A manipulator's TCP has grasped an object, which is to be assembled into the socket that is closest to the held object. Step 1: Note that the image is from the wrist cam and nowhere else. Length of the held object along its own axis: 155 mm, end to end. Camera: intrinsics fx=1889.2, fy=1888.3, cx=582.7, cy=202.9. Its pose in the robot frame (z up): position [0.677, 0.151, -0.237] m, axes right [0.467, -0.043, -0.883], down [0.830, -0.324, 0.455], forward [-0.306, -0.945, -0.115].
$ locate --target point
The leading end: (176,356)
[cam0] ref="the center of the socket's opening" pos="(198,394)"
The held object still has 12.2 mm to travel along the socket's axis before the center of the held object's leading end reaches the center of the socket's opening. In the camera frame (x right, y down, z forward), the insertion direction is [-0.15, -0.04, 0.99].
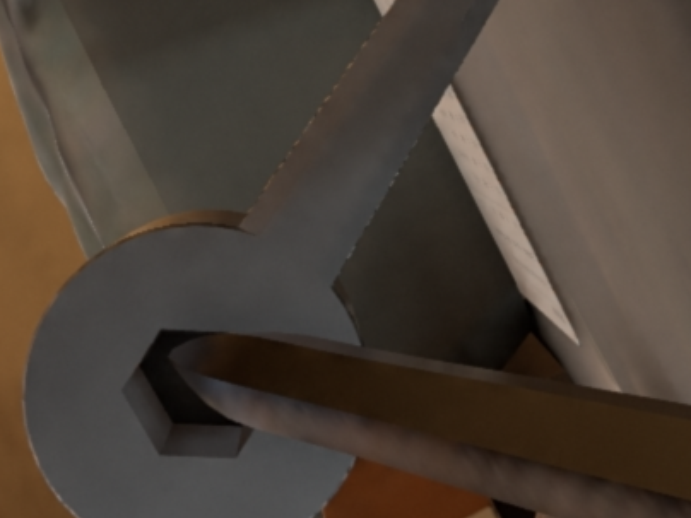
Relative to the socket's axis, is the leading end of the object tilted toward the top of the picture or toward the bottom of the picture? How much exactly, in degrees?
Down, 1°
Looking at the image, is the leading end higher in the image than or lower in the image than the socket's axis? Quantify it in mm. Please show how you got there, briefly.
Leading end at (176,356), socket at (198,394)
Gap along the axis ≈ 12.2 mm
Pushed straight in, it lands at (184,341)
Its miss has a component of 52.5 px toward the top of the picture
Scale that way ≈ 10.18 px/mm
Offset = 52.5 / 10.18 = 5.2 mm
=> Higher, 5.2 mm
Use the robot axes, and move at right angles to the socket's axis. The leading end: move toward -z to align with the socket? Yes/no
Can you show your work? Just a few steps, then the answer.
Move to the right ≈ 1.3 mm, along [0.41, -0.18, -0.89]
Move toward the bottom of the picture ≈ 5.2 mm, along [0.82, -0.36, 0.45]
z: 1.3 × -0.89 + 5.2 × 0.45 = 1.2 mm
=> No
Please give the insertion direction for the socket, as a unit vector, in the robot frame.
[-0.40, -0.91, 0.00]
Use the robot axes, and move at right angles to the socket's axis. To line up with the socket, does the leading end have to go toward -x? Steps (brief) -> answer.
Move to the right ≈ 1.3 mm, along [0.41, -0.18, -0.89]
Move toward the bottom of the picture ≈ 5.2 mm, along [0.82, -0.36, 0.45]
x: 1.3 × 0.41 + 5.2 × 0.82 = 4.8 mm
=> No
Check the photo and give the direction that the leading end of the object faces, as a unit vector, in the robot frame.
[-0.52, -0.77, 0.37]
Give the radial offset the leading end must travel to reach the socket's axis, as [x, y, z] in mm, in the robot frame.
[4.7, -2.1, 1.2]
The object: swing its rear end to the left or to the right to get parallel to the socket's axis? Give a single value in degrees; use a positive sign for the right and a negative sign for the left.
-24
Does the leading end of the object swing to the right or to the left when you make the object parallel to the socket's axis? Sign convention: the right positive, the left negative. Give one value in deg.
+24
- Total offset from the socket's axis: 5.3 mm
